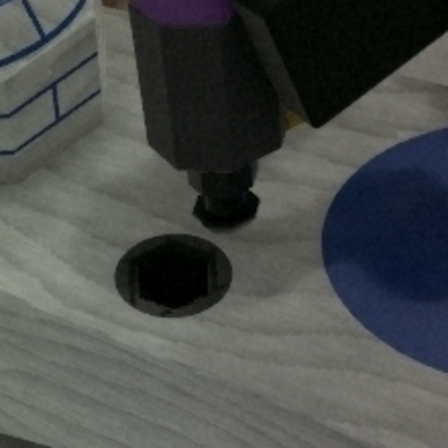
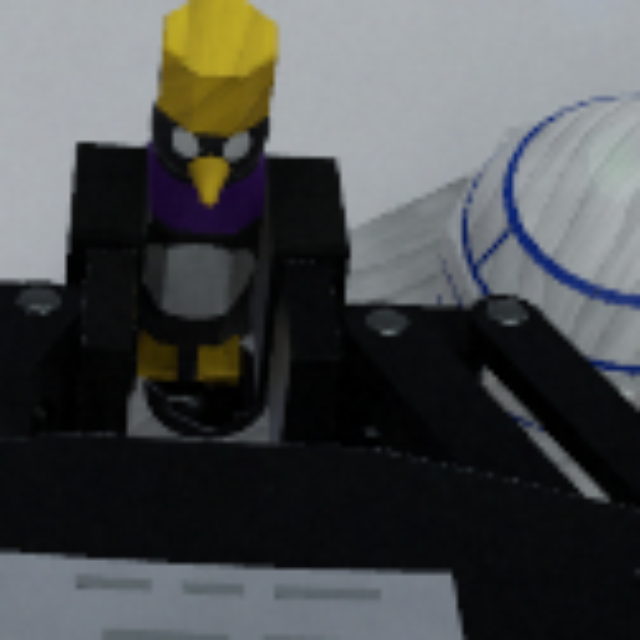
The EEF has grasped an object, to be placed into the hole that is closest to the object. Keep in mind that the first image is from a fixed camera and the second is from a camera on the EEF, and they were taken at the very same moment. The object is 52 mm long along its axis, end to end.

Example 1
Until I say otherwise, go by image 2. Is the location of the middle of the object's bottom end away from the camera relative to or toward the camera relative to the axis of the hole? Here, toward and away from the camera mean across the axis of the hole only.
toward
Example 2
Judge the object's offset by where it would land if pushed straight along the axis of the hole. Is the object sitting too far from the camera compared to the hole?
No
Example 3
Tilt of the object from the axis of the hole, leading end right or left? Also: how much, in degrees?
left, 6°
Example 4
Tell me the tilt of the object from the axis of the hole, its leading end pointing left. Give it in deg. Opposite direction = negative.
6
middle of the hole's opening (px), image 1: (172,274)
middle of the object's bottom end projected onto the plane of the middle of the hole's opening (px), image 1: (226,270)
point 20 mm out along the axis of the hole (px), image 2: (204,277)
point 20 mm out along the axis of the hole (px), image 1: (169,159)
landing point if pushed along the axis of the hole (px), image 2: (180,429)
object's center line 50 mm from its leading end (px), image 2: (219,46)
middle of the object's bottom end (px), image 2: (178,383)
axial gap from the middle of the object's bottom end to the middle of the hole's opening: 8.9 mm
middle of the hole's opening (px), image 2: (207,387)
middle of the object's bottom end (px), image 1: (227,221)
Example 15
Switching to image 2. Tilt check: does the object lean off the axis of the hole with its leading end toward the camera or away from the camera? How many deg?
toward, 1°
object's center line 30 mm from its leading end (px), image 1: (207,6)
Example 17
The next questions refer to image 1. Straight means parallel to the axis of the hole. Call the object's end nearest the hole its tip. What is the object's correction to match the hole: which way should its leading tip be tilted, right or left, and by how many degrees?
Left, 4 degrees
